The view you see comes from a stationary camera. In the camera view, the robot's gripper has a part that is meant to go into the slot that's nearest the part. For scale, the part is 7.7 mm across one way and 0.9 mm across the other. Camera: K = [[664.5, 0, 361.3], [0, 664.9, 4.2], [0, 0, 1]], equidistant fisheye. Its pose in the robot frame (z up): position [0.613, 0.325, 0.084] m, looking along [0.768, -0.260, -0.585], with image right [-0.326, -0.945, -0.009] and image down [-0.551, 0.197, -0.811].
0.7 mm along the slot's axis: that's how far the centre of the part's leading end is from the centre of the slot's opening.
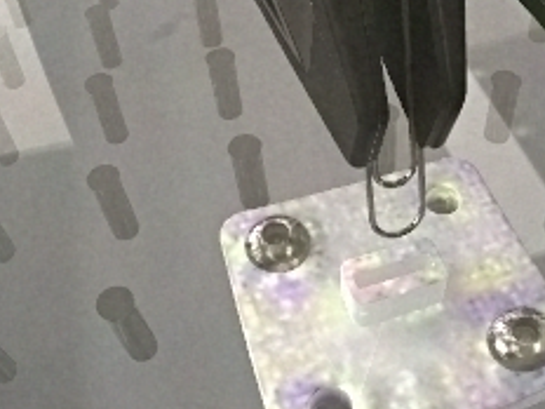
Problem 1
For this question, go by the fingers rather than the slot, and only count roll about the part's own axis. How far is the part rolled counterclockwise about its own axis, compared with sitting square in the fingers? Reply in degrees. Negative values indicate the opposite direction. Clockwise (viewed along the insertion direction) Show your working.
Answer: Across its lower end, its midline runs from (378,243) to (419,230)
Square in the fingers, that would run from (378,242) to (420,230)
So it's rolled about 0°
=> 0

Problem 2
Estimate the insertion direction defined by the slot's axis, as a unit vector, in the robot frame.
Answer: [0.00, 0.00, -1.00]

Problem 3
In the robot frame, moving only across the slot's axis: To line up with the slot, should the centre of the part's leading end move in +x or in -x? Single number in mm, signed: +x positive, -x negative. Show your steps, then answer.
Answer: Move right ≈ -0.4 mm, along [-0.40, -0.92, 0.00]
Move away from the camera ≈ -4.7 mm, along [0.92, -0.40, 0.00]
x: -0.4 × -0.4 + -4.7 × 0.92 = -4.2 mm
=> -4.2

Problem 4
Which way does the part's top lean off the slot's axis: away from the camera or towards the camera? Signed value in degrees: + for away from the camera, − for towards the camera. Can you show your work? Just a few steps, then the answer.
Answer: If it were straight, the part would be seen about 34° from end-on
It's seen about 51° from end-on
Its top leans 51 - 34 = 17° away from the camera, so its lower end points towards the camera
=> 17

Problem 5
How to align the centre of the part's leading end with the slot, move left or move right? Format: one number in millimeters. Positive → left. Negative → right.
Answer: 0.4

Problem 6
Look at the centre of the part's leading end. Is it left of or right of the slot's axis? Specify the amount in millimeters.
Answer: Right, 0.4 mm

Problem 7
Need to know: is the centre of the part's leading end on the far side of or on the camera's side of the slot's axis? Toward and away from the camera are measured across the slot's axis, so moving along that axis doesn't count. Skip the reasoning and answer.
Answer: Far side

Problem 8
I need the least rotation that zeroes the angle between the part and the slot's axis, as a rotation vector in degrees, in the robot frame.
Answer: [-2, -17, 0]

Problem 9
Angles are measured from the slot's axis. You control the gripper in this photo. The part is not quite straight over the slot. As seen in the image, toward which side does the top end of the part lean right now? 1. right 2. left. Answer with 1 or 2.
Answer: 2

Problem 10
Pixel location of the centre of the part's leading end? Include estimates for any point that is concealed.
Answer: (399,236)

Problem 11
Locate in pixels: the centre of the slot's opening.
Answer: (394,270)

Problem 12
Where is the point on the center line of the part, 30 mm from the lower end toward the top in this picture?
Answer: (383,15)

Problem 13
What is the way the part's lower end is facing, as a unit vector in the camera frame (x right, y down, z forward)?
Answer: [0.08, 0.94, 0.32]

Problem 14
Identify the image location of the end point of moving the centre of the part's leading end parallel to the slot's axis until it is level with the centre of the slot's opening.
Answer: (399,239)
